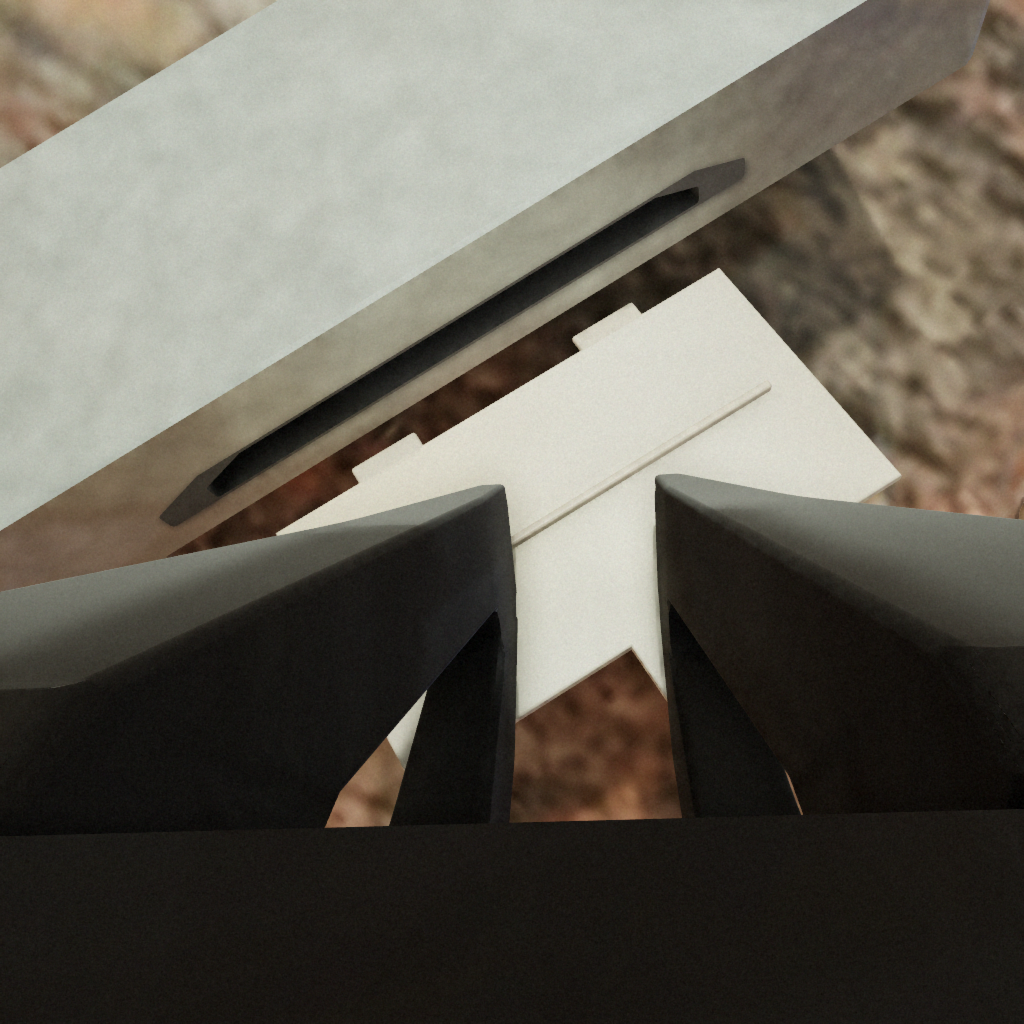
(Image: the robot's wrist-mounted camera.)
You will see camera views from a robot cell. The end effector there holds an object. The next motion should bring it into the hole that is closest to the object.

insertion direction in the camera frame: [-0.49, -0.79, 0.37]
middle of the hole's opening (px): [454, 337]
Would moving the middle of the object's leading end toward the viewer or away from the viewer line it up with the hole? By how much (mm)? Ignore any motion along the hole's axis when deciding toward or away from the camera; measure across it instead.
9.2 mm toward
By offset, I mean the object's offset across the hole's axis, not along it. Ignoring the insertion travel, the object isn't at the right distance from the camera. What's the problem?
It's too far from the camera.
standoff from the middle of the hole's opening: 2.3 mm
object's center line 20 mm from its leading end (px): [591, 524]
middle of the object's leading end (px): [493, 385]
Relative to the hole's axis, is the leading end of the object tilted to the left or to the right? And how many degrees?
1.5° left
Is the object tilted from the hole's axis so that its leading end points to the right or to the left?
left
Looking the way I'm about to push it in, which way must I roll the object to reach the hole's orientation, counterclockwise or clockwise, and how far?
Counterclockwise, 4.0°.
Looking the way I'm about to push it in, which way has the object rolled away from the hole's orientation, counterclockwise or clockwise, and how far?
Clockwise, 4.0°.
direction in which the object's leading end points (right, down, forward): [-0.51, -0.77, 0.39]
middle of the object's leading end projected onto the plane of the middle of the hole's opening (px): [483, 370]
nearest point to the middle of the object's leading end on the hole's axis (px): [464, 353]
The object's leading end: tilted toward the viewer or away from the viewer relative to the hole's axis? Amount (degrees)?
1.3° away
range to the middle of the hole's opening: 10.8 cm
